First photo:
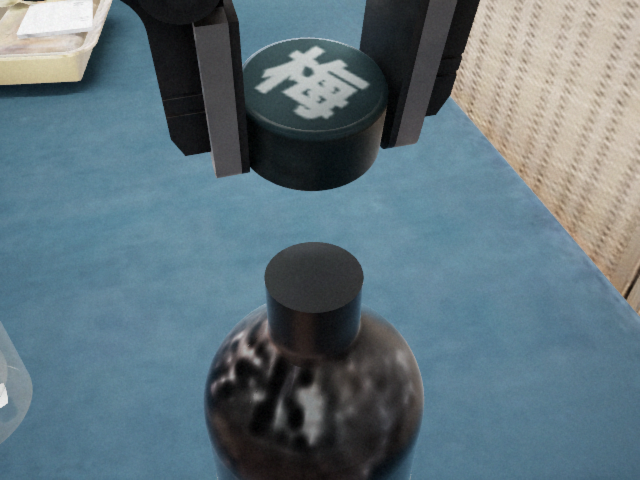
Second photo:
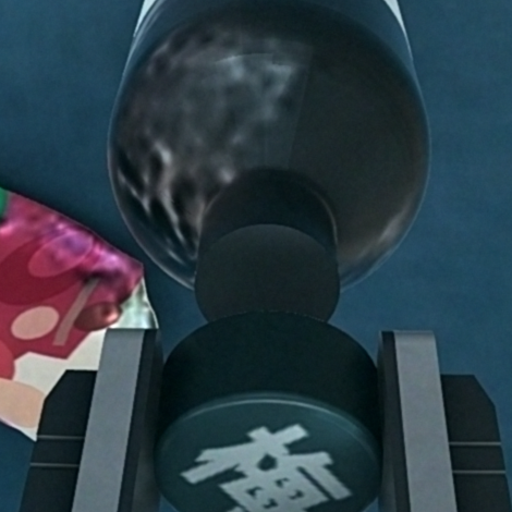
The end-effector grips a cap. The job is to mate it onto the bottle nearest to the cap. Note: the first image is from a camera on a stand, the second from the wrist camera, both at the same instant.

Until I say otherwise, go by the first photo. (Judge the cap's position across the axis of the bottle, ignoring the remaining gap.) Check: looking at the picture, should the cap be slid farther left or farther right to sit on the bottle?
Farther right
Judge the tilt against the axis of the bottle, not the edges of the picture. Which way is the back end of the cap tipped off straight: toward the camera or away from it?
The back end is tipped toward the camera.
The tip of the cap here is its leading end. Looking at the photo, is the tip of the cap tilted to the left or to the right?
To the left.
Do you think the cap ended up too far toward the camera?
No
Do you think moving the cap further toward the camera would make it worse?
No
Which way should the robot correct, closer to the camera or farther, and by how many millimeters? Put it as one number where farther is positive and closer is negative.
-6.0 mm
